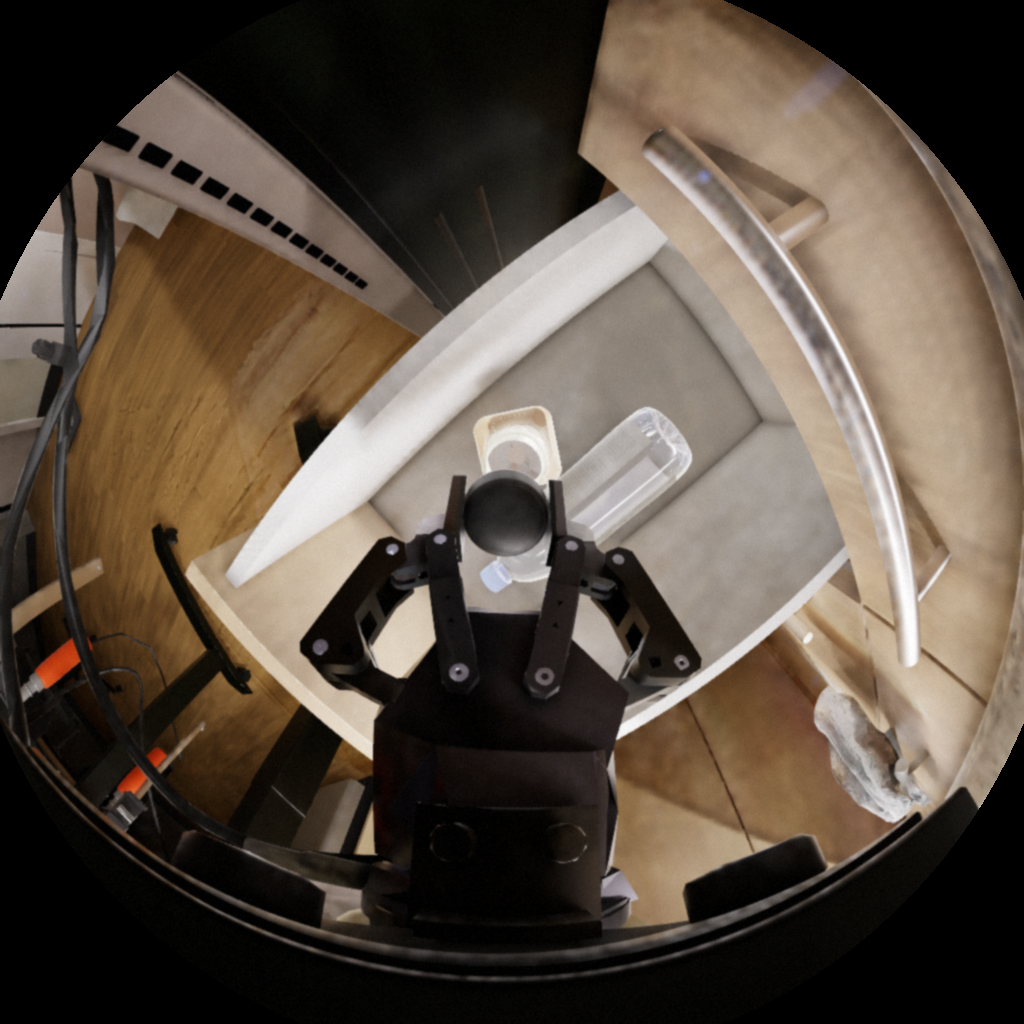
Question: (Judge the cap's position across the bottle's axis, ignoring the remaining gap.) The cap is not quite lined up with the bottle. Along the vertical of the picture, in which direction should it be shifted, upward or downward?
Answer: Upward
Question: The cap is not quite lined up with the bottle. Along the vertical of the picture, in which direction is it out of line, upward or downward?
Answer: Downward
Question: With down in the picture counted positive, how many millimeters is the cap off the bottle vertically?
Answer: 15 mm
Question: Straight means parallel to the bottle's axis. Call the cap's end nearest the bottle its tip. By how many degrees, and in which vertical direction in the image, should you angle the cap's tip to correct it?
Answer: 5.8° down
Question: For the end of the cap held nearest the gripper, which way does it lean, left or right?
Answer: right
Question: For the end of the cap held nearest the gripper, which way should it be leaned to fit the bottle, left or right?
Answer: left
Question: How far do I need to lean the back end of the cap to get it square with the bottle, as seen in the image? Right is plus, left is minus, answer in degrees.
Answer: -2.9°
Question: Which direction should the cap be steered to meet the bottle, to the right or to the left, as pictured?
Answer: It should be steered to the right.
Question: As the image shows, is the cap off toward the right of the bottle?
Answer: No
